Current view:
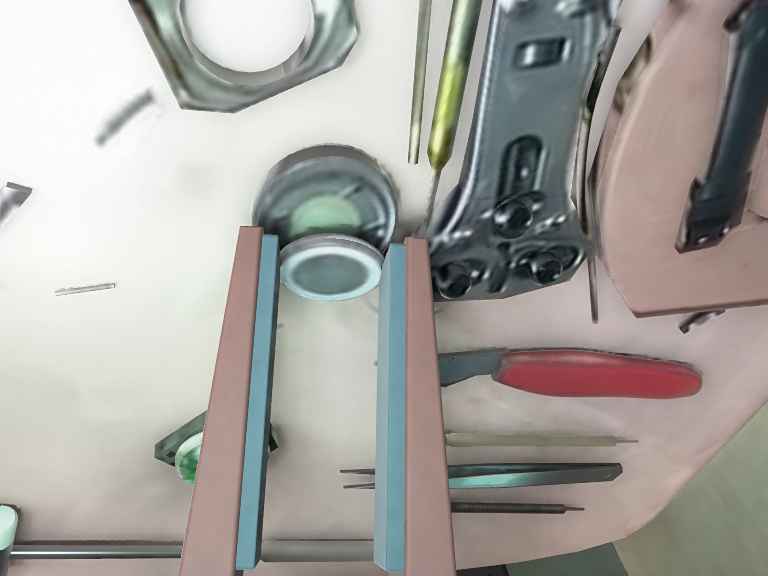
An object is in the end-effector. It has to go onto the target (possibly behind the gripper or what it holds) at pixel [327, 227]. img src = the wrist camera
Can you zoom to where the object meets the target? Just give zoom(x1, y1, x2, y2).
zoom(170, 90, 430, 350)
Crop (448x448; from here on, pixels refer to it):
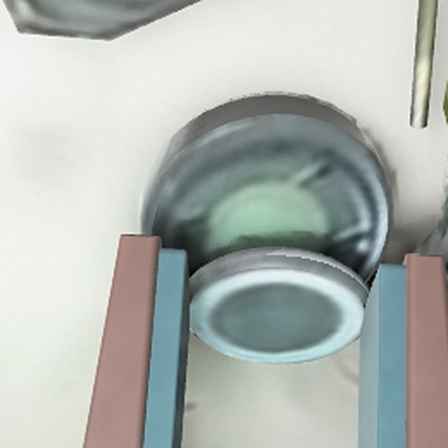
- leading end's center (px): (277, 299)
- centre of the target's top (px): (271, 236)
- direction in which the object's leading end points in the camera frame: [-0.02, -0.84, 0.54]
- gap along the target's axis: 4.6 mm
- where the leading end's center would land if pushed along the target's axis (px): (272, 277)
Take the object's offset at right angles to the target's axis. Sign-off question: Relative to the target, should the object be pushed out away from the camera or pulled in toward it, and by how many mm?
In toward the camera, 6.5 mm
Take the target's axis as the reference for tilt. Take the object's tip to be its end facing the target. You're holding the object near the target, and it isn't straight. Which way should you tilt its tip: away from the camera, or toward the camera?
away
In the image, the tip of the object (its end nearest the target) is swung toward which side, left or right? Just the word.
right
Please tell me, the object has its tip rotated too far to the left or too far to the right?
Too far to the right.
